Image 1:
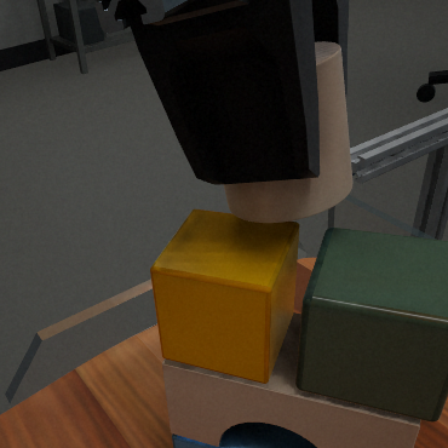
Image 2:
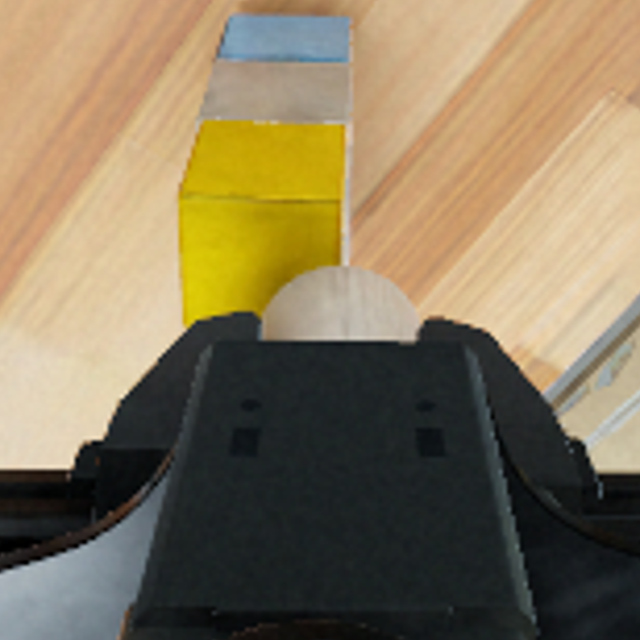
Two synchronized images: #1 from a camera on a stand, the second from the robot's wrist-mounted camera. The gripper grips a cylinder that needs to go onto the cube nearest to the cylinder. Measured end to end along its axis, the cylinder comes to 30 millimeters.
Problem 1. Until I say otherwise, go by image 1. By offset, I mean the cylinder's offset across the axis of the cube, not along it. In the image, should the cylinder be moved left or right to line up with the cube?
Left

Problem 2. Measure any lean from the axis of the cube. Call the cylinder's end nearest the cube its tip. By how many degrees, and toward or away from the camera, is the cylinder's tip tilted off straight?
4 degrees, toward the camera.

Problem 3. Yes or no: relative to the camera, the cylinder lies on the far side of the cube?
Yes

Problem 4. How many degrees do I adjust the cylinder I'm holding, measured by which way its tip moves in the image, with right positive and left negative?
-10°
